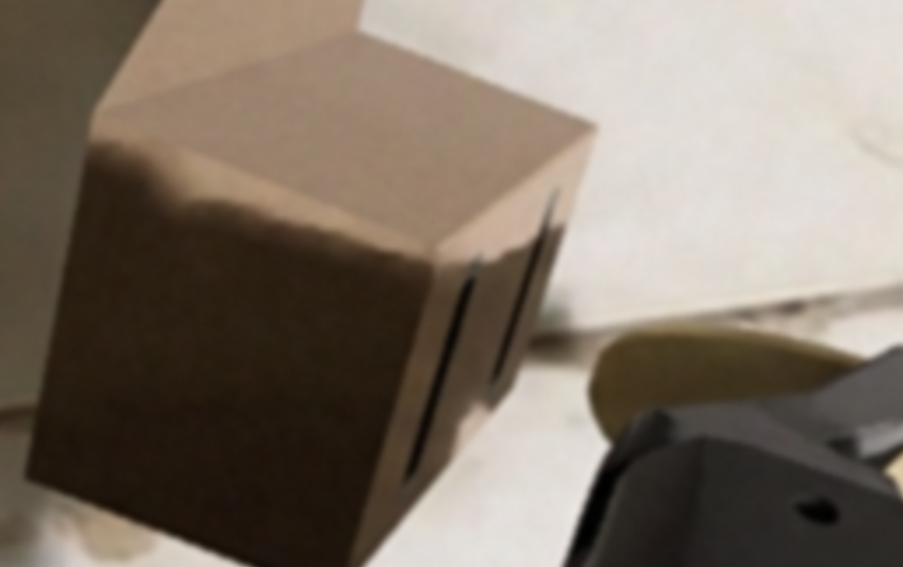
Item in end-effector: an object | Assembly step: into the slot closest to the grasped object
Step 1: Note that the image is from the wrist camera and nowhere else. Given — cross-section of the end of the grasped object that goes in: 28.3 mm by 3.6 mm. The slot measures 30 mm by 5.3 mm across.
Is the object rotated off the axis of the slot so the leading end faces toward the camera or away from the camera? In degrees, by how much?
3° away
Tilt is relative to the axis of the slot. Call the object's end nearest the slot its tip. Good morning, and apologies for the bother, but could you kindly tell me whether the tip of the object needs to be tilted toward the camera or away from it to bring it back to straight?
Toward
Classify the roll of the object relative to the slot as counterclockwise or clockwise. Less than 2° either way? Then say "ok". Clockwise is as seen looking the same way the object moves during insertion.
ok
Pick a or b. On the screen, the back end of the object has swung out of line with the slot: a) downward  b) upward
a
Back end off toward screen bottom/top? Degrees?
Toward screen bottom, 3°
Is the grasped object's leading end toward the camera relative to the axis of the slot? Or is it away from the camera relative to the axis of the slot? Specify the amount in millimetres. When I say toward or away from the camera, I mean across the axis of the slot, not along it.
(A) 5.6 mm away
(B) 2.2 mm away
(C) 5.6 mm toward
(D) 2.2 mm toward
C
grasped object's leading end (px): [595, 367]
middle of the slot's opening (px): [438, 381]
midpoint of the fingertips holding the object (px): [892, 480]
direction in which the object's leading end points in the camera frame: [-0.91, -0.41, 0.05]
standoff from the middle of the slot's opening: 18.4 mm
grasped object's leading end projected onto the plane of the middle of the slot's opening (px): [457, 313]
